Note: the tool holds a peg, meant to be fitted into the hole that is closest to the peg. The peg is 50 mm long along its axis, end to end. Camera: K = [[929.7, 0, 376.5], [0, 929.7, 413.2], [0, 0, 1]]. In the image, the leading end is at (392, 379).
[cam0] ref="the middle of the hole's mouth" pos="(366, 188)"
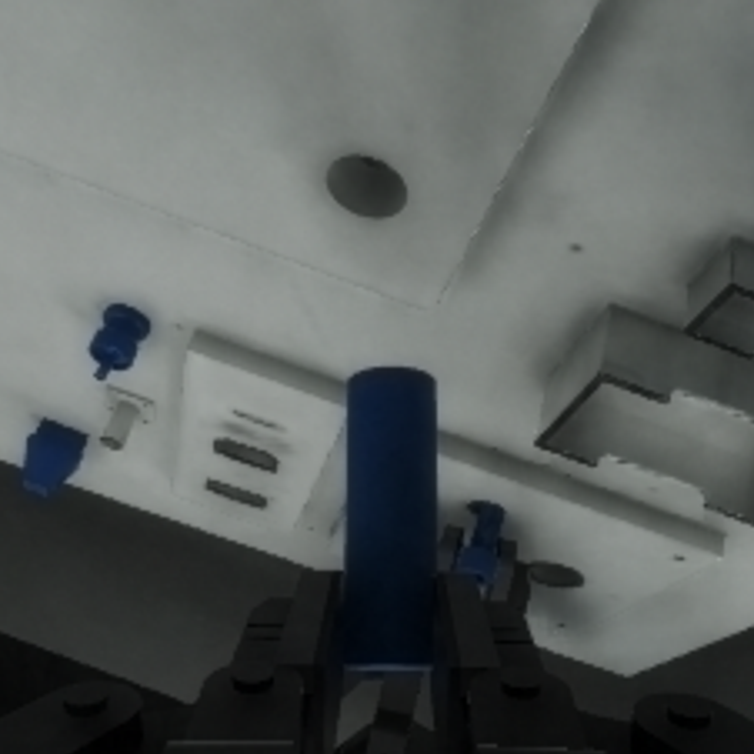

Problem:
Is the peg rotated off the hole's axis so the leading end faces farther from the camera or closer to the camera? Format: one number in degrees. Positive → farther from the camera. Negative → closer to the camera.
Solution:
-11

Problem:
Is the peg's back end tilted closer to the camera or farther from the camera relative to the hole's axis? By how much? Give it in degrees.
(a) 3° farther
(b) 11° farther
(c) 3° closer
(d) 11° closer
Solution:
b

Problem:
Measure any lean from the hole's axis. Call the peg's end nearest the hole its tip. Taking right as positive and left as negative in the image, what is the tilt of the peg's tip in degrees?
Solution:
-16°

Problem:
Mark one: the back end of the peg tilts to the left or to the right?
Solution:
right

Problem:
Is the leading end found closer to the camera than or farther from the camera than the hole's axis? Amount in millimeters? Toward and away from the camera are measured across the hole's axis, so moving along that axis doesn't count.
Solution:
Farther, 1.9 mm

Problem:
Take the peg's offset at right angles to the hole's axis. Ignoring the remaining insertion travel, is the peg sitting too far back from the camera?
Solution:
Yes.
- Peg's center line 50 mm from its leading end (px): (389, 667)
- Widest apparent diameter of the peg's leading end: 89 px
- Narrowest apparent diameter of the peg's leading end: 28 px
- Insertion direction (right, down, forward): [0.26, -0.83, 0.49]
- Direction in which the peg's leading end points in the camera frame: [0.01, -0.96, 0.28]

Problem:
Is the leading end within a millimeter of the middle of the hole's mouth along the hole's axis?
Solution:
No
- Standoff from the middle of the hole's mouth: 39.1 mm
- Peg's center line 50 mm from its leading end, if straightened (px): (310, 644)
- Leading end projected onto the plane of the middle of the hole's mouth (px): (440, 221)
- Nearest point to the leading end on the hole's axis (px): (308, 345)
